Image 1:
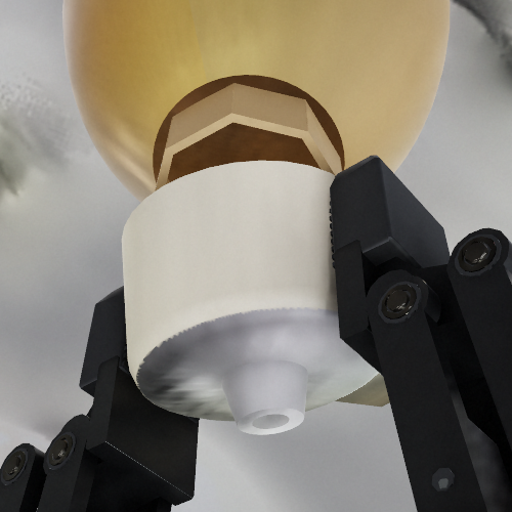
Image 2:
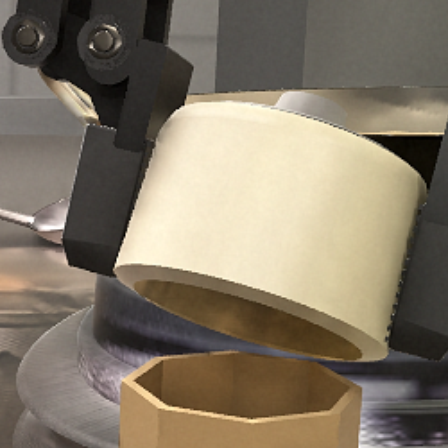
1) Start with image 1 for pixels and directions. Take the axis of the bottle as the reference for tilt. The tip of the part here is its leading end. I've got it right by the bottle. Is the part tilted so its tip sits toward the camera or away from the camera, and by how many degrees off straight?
Tip toward the camera, 26.3°
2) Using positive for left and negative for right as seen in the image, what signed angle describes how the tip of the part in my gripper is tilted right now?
8.4°
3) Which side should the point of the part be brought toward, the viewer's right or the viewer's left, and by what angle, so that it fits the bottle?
The viewer's right, 8.4°
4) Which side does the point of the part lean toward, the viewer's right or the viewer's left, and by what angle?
The viewer's left, 8.4°
